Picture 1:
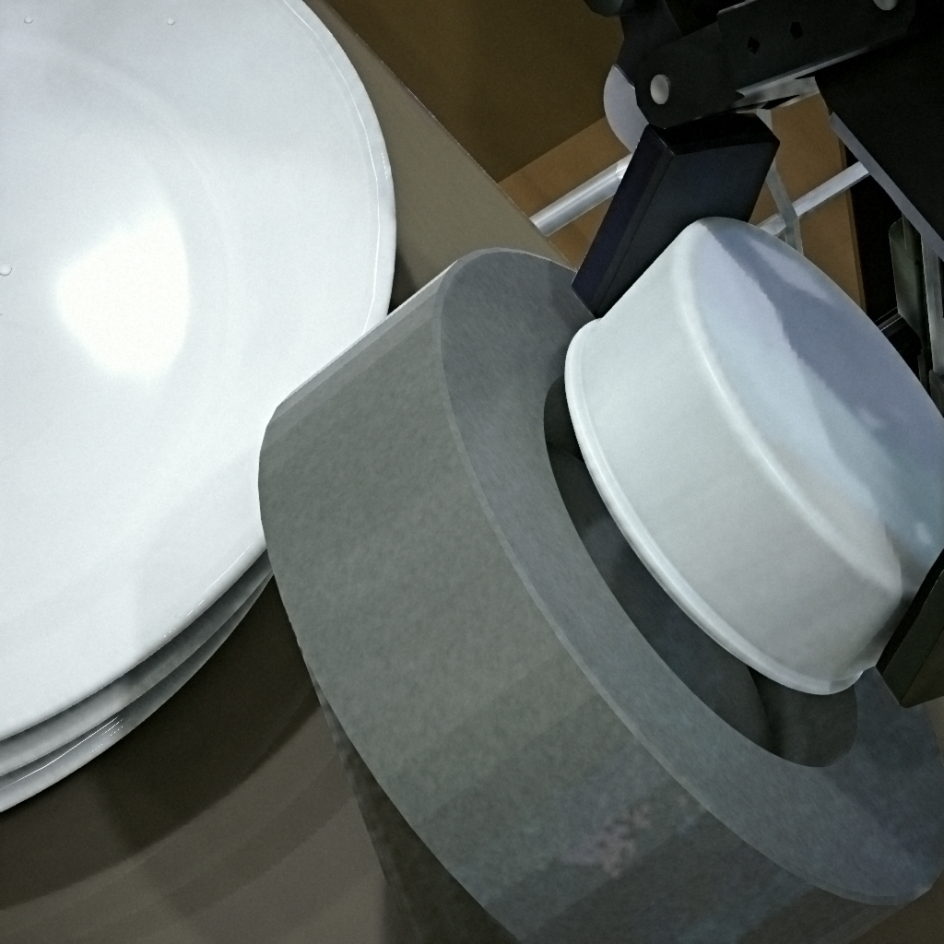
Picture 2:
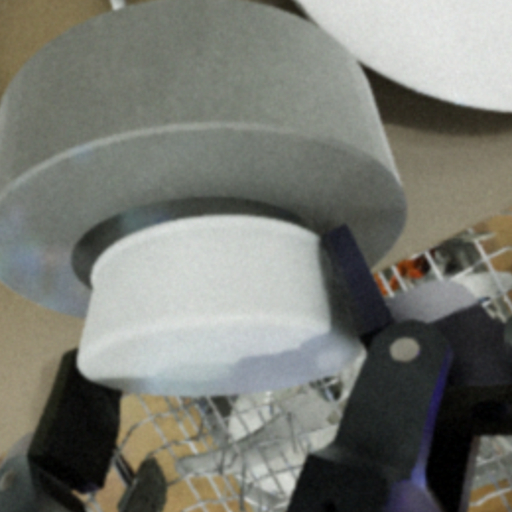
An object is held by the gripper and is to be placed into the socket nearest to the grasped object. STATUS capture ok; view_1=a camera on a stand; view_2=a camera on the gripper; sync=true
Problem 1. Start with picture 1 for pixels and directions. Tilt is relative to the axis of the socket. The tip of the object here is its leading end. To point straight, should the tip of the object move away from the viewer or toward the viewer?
toward

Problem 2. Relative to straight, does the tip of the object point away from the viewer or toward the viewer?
away

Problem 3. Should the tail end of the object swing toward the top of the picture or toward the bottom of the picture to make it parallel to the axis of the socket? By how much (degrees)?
0°
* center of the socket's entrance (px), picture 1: x=704, y=564
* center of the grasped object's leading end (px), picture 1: x=706, y=513
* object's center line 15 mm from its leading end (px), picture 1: x=779, y=459
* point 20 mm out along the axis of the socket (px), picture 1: x=803, y=492
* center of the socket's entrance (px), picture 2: x=194, y=265
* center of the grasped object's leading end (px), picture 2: x=211, y=273
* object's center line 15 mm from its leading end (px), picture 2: x=215, y=322
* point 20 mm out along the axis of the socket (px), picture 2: x=199, y=328
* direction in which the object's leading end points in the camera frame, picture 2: [-0.04, -0.89, 0.45]
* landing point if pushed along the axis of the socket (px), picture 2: x=210, y=258
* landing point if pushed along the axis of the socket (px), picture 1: x=682, y=530

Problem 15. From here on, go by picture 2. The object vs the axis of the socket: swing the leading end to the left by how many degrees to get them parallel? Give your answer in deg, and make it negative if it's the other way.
1

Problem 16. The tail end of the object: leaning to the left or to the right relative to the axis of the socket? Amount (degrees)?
1° left
